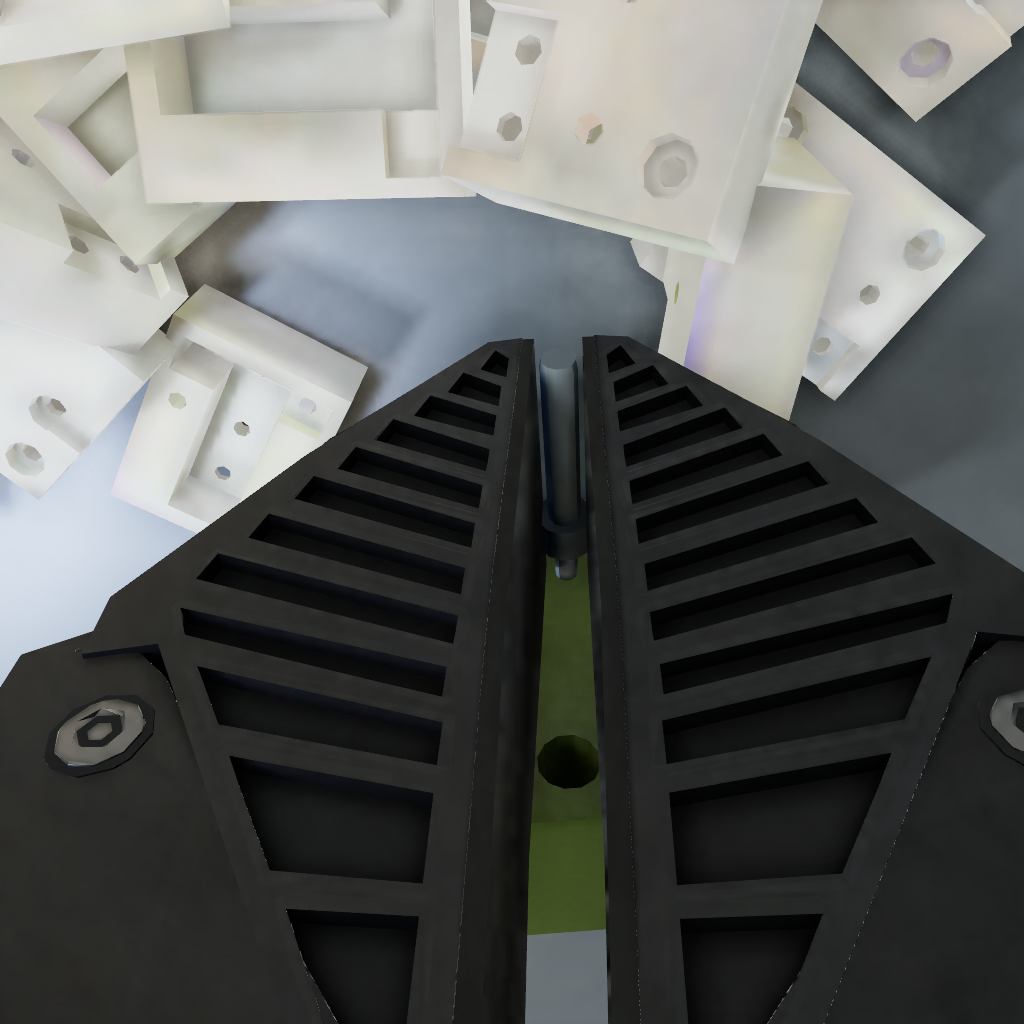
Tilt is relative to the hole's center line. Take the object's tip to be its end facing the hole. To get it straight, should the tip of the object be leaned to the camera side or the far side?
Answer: Lean it 9.4° to the camera side.
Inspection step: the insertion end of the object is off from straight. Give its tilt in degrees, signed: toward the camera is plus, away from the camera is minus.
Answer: -9.4°
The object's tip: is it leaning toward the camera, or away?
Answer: away
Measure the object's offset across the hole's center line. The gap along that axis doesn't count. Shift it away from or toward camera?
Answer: Toward
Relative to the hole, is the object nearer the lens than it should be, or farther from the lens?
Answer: Farther
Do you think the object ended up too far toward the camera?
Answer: No
